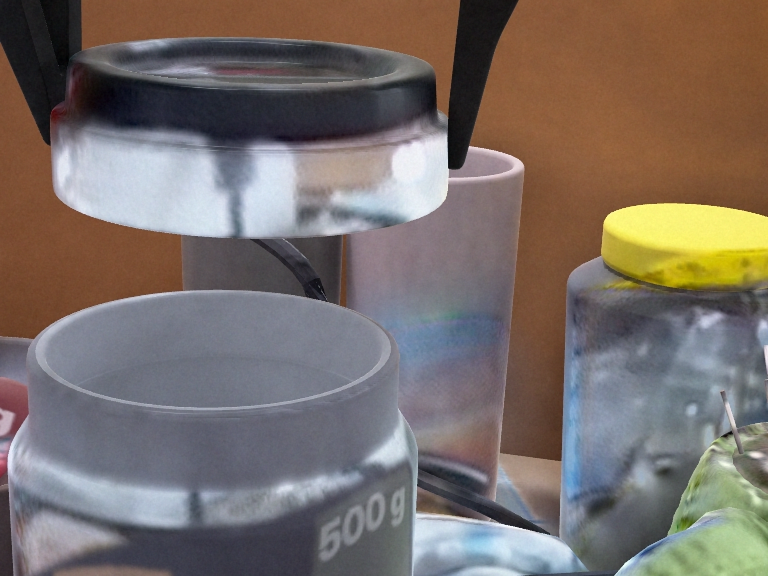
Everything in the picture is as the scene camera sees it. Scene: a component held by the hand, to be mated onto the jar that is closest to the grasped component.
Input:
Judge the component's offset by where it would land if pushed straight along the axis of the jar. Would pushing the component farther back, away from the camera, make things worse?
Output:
Yes
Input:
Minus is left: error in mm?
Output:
8.1 mm
